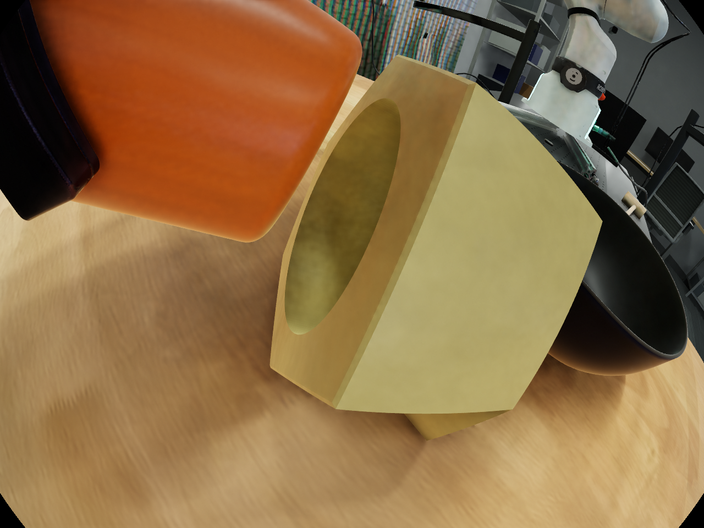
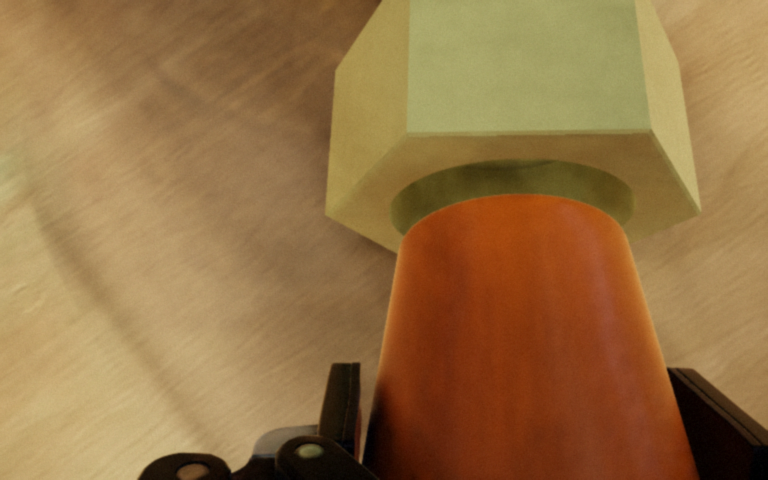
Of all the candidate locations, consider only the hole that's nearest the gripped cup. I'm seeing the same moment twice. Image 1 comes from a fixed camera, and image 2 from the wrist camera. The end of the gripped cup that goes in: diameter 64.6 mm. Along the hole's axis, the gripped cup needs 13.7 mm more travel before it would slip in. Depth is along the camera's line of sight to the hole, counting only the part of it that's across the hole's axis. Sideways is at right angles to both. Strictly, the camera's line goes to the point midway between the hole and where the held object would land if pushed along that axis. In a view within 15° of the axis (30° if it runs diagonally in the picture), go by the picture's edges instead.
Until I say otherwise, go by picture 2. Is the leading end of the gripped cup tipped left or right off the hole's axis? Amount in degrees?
left, 1°
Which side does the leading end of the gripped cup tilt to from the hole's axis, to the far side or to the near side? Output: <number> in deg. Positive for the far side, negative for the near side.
4
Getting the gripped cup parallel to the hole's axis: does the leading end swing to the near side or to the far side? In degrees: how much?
near side, 4°
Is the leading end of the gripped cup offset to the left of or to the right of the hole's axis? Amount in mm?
0 mm
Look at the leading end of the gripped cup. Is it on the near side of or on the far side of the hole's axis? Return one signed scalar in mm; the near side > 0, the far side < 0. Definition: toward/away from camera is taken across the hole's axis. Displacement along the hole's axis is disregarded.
16
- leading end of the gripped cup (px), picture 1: x=305, y=140
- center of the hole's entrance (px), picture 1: x=327, y=210
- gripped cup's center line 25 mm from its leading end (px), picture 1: x=214, y=100
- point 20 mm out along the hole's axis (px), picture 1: x=259, y=184
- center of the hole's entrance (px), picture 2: x=508, y=216
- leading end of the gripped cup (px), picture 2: x=509, y=240
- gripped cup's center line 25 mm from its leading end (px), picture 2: x=514, y=334
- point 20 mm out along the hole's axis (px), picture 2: x=510, y=282
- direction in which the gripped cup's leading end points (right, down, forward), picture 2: [0.03, -0.90, 0.43]
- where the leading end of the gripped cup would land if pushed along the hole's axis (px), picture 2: x=507, y=192
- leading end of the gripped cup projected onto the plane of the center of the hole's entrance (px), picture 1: x=354, y=162
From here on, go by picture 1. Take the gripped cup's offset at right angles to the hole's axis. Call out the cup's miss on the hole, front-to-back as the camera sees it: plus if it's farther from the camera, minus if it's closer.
-5 mm
